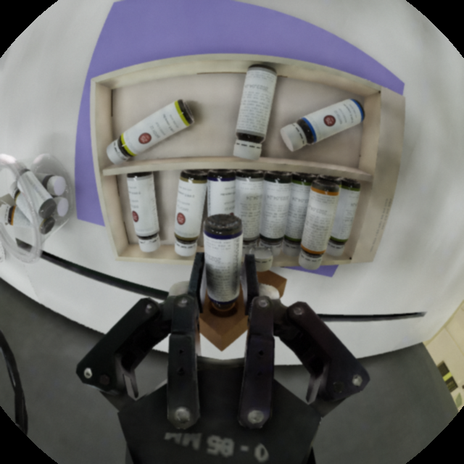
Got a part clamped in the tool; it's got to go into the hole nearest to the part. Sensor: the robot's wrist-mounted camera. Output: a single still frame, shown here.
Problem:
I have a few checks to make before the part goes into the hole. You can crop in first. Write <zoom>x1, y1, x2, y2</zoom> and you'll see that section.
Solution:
<zoom>140, 160, 320, 340</zoom>
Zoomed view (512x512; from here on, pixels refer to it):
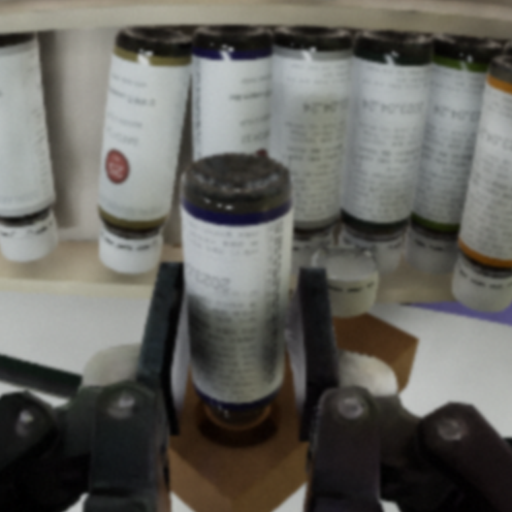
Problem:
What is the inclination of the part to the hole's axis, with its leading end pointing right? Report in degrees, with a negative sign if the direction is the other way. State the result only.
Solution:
0.4
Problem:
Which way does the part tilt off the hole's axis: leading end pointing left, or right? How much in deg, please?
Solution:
Right, 0.4°
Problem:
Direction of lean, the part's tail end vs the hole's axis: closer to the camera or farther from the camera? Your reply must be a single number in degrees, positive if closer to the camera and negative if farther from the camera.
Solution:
0.3
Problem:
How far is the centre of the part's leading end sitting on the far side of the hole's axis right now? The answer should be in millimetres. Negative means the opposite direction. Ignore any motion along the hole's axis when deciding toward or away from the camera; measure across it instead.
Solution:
-0.6
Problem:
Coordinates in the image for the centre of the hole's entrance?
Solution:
(237, 414)
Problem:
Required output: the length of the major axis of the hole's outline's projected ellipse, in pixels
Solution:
88 px
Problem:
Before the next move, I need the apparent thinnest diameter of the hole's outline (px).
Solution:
64 px
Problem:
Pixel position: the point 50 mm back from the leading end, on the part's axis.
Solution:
(237, 253)
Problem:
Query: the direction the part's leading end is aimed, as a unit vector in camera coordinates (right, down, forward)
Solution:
[-0.02, 0.89, 0.46]
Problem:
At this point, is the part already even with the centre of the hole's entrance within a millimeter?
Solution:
No
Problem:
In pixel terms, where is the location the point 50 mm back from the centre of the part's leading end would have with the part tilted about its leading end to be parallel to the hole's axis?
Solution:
(238, 252)
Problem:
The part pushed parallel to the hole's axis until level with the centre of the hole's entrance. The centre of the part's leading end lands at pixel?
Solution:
(237, 416)
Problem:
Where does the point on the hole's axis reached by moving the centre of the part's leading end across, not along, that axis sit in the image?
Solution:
(237, 403)
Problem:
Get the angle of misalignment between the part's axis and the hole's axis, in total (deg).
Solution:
0.5°
